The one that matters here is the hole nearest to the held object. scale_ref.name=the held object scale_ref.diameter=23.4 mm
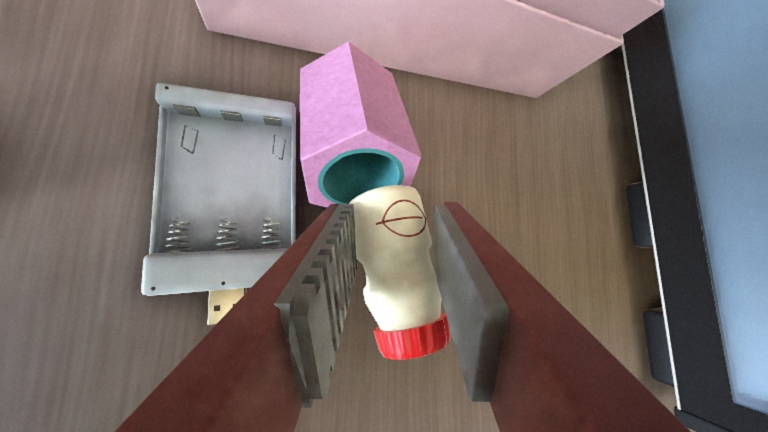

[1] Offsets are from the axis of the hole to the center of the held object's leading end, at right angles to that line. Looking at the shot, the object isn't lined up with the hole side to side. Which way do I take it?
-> Left
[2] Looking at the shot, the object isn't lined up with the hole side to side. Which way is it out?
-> Right
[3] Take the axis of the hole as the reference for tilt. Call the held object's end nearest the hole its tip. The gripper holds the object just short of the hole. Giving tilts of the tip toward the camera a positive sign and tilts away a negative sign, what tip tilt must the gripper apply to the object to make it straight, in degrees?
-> -17°
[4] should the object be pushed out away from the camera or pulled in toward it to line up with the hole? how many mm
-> pulled in toward the camera, 4 mm
